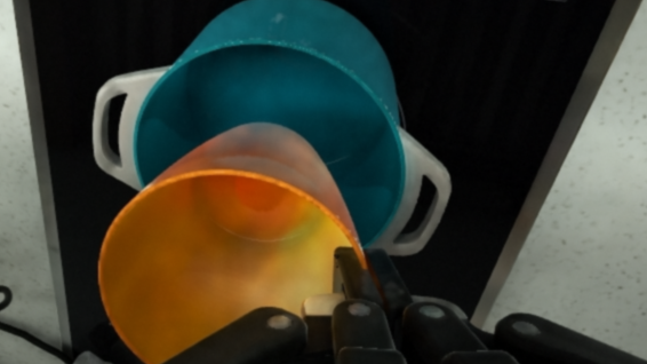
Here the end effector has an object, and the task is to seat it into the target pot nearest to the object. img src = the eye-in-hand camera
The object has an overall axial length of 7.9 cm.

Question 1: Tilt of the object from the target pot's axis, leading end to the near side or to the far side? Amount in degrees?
Far side, 9°
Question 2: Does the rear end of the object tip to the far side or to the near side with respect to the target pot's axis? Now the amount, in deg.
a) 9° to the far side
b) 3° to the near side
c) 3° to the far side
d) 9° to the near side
d
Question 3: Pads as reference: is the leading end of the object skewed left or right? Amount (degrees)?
Right, 7°
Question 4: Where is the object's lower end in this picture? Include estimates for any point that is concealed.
[263, 179]
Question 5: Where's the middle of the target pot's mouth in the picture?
[264, 172]
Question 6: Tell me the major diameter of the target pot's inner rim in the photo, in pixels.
268 px
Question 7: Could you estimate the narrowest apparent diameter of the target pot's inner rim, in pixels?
222 px
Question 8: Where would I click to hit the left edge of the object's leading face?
[204, 161]
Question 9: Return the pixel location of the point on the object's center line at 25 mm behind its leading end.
[255, 207]
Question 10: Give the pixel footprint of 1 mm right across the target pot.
2.4
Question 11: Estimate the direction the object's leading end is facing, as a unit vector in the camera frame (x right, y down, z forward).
[0.14, -0.41, 0.90]
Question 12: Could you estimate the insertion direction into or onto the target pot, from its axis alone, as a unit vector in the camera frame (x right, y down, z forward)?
[0.18, -0.54, 0.82]
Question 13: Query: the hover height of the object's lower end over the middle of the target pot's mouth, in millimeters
4 mm
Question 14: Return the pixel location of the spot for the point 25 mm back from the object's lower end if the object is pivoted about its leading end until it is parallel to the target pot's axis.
[252, 216]
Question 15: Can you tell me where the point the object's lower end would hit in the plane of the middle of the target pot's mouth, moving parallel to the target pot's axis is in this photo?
[264, 173]
